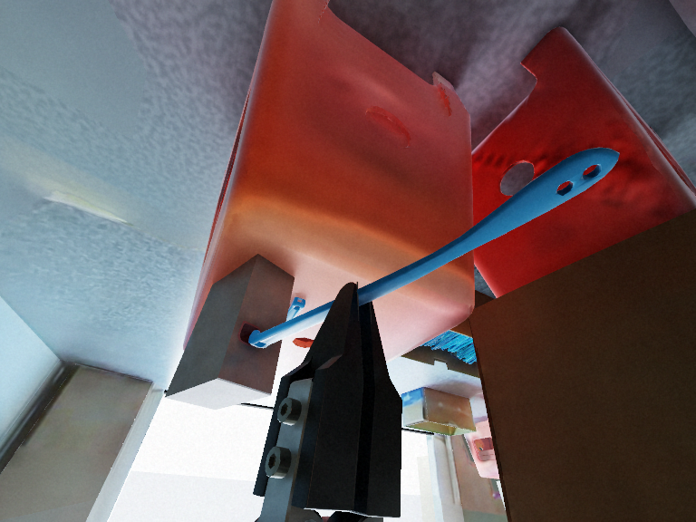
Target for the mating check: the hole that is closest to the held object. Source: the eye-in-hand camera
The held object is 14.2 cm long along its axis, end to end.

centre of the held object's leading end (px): (255, 341)
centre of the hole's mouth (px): (249, 334)
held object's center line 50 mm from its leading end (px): (325, 304)
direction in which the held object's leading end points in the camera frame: [-0.72, 0.44, 0.54]
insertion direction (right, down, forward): [-0.76, 0.40, 0.52]
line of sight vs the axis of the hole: 36°
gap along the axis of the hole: 1.3 mm
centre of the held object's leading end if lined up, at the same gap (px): (251, 333)

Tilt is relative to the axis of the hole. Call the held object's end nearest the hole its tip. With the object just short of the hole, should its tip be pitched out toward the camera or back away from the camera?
Out toward the camera

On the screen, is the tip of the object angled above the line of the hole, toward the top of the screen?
No

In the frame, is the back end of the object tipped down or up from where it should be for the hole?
up
